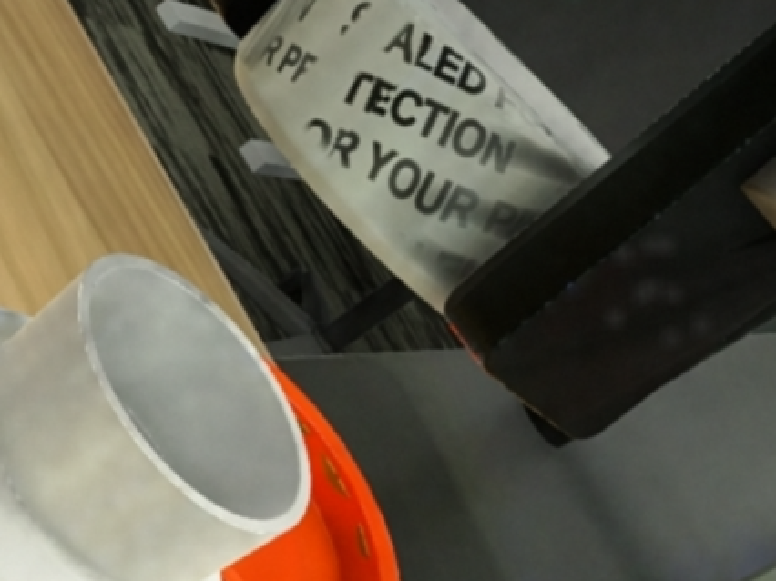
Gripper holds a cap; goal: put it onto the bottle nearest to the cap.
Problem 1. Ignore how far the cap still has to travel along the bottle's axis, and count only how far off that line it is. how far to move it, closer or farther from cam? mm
closer, 6.3 mm
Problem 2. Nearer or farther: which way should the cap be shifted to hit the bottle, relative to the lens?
Nearer
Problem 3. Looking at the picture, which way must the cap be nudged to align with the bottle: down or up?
Down
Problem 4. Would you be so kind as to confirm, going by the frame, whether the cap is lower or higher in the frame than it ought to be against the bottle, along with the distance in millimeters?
Higher, 3.6 mm
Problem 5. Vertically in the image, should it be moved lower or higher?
Lower
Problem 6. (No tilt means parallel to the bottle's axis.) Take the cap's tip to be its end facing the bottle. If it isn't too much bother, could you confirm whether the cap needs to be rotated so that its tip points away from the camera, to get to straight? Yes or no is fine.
Yes
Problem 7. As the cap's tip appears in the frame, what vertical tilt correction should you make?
Tip tilted up
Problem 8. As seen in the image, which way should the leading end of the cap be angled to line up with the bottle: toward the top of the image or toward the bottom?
top
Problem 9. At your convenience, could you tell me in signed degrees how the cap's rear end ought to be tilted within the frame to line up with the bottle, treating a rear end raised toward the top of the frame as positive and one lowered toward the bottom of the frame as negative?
-7°
